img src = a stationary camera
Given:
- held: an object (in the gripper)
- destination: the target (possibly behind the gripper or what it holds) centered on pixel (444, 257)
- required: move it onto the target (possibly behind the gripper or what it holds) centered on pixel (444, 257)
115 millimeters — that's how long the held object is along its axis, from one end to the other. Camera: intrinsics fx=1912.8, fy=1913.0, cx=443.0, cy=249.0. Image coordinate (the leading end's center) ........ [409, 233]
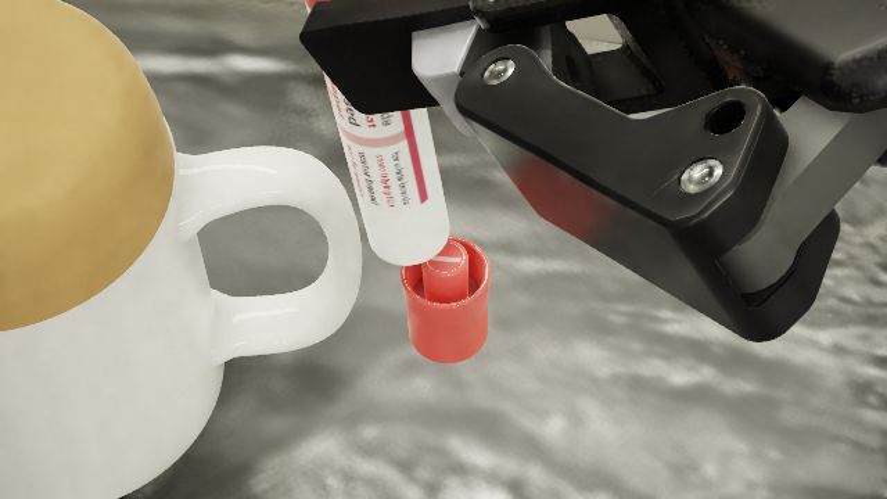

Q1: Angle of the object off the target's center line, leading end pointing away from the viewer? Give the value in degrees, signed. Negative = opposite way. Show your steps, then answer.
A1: Leading end at [409, 233]
30 mm back along its center line: [388, 144]
If it were straight, that would be at [402, 140]
The difference has a component of 2.8 px toward the viewer
At about 3.97 px/mm, that's 2.8 / 3.97 = 0.7 mm
Its top leans asin(0.7 / 30) = 1° that way, so its leading end points away from the viewer
Answer: 1

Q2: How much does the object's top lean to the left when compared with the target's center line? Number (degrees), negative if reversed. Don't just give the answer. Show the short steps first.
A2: Leading end at [409, 233]
30 mm back along its center line: [388, 144]
If it were straight, that would be at [402, 140]
The difference has a component of 14.2 px to the left
At about 5.17 px/mm, that's 14.2 / 5.17 = 2.7 mm
Its top leans asin(2.7 / 30) = 5° that way, so its leading end points to the right
Answer: 5

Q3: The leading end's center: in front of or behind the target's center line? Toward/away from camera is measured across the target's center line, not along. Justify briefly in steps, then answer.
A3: Leading end at [409, 233], target at [444, 257]
Gap along the axis ≈ 1.3 mm
Pushed straight on, it lands at [409, 237]
Its miss has a component of 22.3 px away from the viewer
Scale that way ≈ 3.9 px/mm
Offset = 22.3 / 3.9 = 5.7 mm
Answer: behind
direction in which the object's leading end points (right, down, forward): [0.12, 0.57, 0.81]
